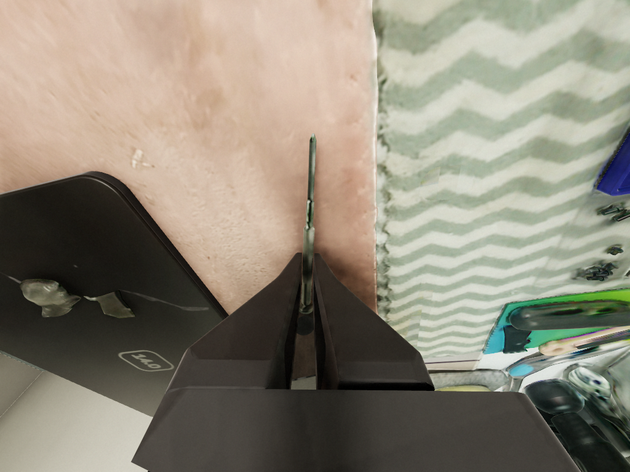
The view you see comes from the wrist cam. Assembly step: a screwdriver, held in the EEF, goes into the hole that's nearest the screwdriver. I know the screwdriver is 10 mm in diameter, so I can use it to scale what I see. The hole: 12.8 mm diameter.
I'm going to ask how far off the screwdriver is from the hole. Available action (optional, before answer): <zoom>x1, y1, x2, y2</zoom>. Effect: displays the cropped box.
<zoom>240, 290, 340, 390</zoom>
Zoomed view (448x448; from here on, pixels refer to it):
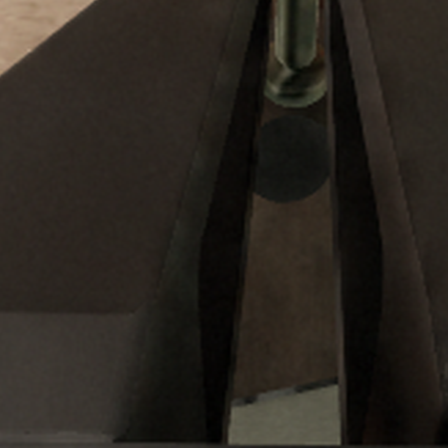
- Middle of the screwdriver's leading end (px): [294, 82]
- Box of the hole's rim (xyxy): [241, 115, 335, 202]
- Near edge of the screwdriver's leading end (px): [300, 110]
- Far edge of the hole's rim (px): [279, 116]
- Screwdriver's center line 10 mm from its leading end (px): [296, 33]
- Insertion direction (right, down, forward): [0.10, 0.80, 0.59]
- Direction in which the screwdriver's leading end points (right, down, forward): [-0.05, 0.86, 0.52]
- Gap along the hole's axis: 2.4 mm
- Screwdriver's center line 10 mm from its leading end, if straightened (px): [285, 38]
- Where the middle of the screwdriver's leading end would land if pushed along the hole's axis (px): [296, 92]

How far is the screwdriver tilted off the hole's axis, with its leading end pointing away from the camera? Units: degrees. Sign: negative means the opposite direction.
-3

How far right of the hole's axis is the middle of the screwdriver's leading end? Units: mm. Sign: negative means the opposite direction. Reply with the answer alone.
3.0

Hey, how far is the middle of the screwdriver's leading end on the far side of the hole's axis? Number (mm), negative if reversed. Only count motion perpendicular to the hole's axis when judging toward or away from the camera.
9.7

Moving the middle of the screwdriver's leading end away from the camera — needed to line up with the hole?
No
